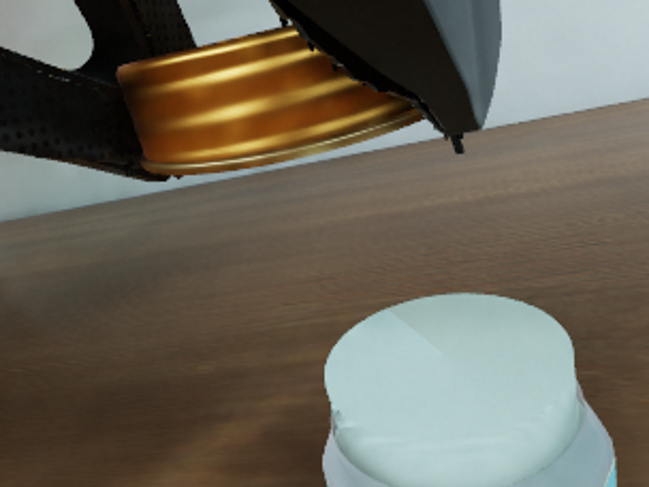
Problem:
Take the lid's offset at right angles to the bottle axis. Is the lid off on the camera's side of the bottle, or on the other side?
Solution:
the other side
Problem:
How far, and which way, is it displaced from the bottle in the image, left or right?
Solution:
12.2 mm left
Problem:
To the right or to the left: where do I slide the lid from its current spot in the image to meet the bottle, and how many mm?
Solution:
To the right, 12.2 mm
